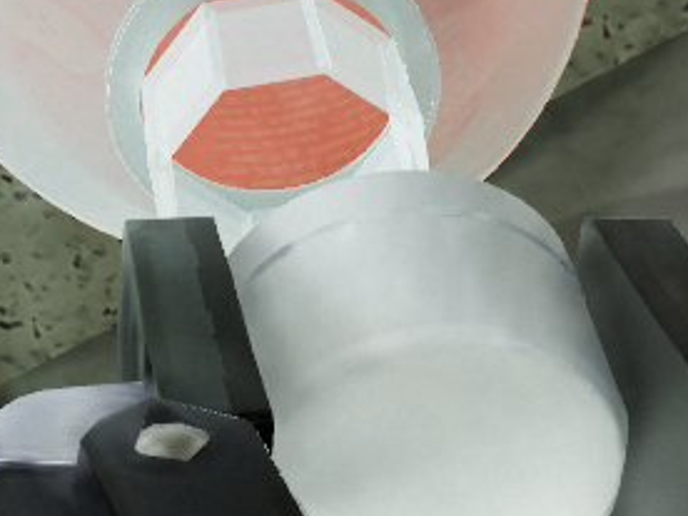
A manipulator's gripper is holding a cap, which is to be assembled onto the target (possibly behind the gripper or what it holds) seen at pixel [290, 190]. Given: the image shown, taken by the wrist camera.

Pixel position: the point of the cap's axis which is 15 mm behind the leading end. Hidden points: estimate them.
(421, 439)
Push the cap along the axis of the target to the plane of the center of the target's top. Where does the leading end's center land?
(372, 254)
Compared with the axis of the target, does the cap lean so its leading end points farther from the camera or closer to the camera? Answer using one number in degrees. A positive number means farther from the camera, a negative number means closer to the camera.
-10
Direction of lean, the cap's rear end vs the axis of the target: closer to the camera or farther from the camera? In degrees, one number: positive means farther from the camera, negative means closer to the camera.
10
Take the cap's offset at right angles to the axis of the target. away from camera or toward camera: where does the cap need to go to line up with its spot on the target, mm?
toward camera, 8.1 mm
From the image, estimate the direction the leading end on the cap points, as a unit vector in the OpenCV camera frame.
[0.01, -0.56, 0.83]
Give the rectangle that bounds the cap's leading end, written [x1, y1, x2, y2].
[204, 167, 573, 447]
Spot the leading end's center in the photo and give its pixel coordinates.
(388, 314)
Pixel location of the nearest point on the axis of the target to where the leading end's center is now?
(302, 247)
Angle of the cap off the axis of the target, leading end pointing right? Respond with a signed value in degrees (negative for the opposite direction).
0
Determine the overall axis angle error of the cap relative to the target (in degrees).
10
